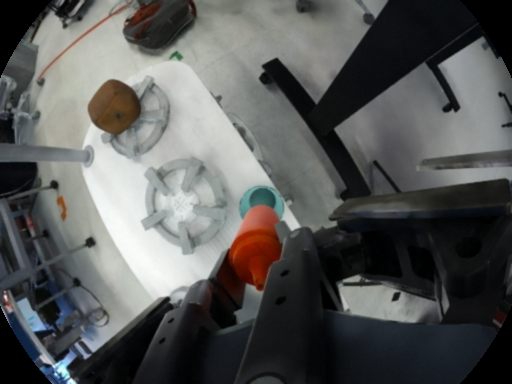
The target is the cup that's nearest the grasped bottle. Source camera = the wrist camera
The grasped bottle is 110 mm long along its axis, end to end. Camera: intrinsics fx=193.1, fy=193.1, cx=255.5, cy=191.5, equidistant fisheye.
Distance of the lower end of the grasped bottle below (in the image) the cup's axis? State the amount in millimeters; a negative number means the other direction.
11.0

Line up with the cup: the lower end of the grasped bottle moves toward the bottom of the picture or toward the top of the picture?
Up

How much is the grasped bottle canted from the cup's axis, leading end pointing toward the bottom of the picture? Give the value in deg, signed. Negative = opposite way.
-1

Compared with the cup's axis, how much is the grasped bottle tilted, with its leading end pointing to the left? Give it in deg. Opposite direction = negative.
1
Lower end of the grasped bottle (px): [261, 222]
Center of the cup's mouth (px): [261, 208]
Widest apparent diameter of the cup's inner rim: 43 px
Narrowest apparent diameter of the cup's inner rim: 42 px
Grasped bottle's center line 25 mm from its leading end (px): [261, 229]
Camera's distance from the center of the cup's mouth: 20.0 cm
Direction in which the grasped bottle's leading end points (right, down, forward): [0.04, -0.09, 1.00]

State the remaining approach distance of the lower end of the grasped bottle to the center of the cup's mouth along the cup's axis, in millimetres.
Can't tell exactly when looking along the axis: probably 7 to 28 mm. A look from the side would help.
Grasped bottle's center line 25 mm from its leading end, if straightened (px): [261, 228]
